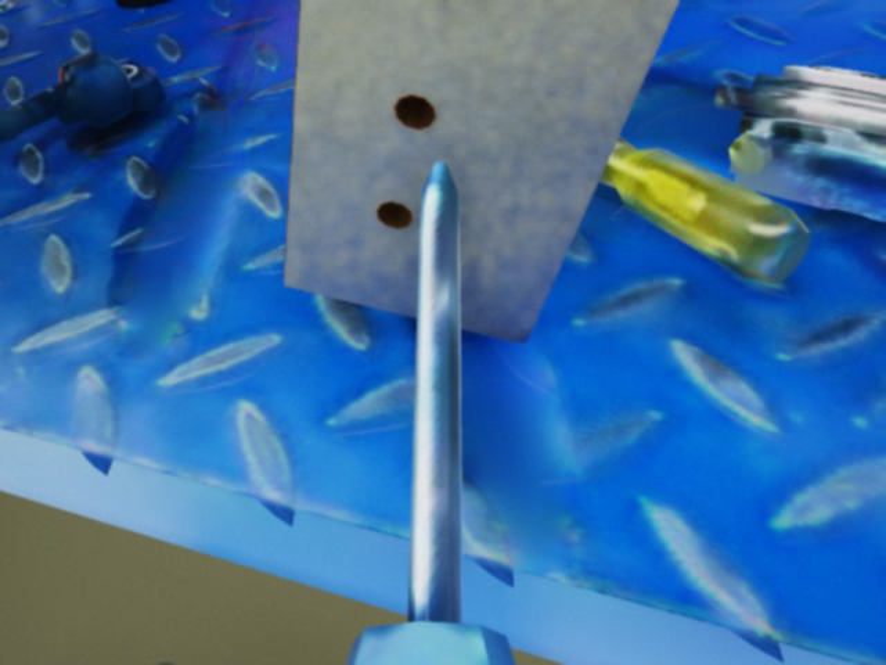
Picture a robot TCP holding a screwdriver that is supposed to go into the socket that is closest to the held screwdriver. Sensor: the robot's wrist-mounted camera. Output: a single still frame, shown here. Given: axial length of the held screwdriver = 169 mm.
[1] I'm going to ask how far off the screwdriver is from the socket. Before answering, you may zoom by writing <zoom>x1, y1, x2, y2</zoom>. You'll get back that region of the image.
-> <zoom>280, 20, 600, 340</zoom>
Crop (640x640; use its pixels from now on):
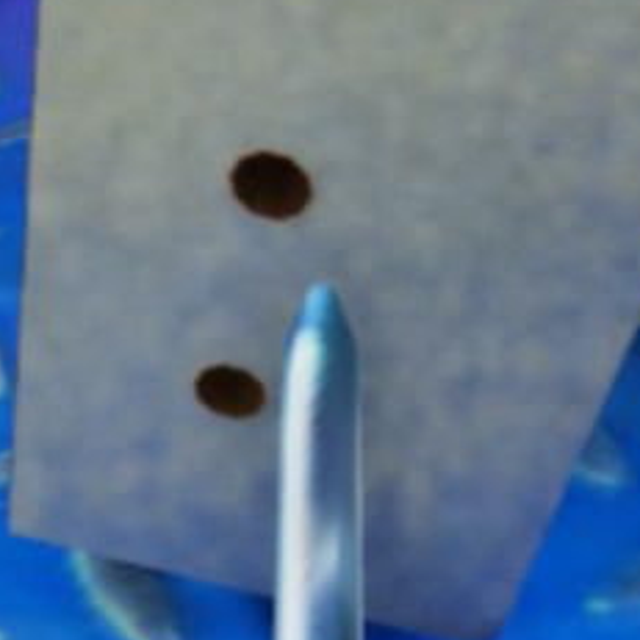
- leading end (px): (321, 293)
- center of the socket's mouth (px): (271, 186)
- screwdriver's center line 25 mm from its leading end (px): (320, 544)
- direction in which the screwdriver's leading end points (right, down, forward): [0.00, -0.83, 0.55]
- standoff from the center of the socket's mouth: 18.2 mm
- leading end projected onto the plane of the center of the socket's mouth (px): (351, 173)
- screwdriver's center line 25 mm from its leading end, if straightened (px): (269, 504)
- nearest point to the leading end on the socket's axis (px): (234, 305)
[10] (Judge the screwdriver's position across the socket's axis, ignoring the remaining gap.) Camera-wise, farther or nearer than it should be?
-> Nearer
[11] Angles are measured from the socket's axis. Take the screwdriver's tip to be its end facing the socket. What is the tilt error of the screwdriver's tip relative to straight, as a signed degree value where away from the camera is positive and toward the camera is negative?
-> -7°
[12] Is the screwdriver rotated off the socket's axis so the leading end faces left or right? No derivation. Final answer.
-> left
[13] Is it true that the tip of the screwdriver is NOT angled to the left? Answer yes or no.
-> no
